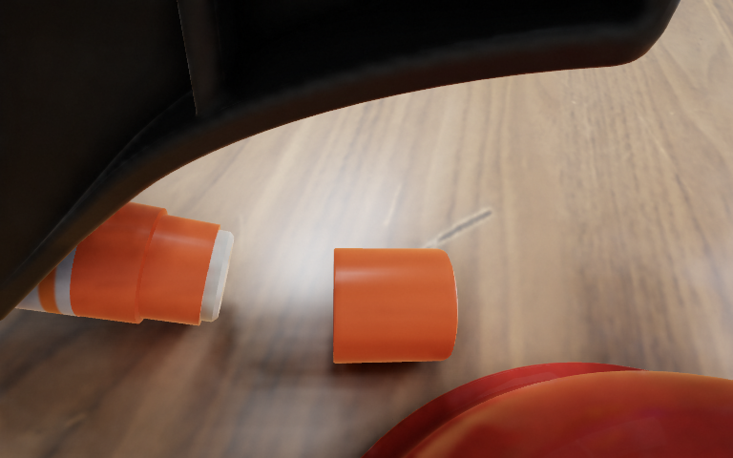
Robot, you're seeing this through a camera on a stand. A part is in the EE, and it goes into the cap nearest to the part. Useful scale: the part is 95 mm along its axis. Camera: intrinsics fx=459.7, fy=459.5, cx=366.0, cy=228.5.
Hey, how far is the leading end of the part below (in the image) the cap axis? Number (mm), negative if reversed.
-6.5

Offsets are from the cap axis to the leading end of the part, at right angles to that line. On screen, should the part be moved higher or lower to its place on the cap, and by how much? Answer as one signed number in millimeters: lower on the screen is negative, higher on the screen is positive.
-6.5 mm

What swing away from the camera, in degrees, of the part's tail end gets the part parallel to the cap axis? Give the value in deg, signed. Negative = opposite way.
12

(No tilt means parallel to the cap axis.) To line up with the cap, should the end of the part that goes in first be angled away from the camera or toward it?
toward
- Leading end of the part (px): (226, 276)
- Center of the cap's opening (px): (333, 304)
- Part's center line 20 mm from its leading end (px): (132, 261)
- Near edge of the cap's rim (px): (333, 306)
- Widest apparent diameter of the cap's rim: 104 px
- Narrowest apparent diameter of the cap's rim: 0 px
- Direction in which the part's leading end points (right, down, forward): [0.95, 0.19, 0.25]
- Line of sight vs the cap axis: 90°
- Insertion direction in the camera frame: [1.00, 0.00, 0.07]
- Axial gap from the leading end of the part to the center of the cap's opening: 24.8 mm
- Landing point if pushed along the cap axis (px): (333, 276)
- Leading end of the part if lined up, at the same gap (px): (223, 305)
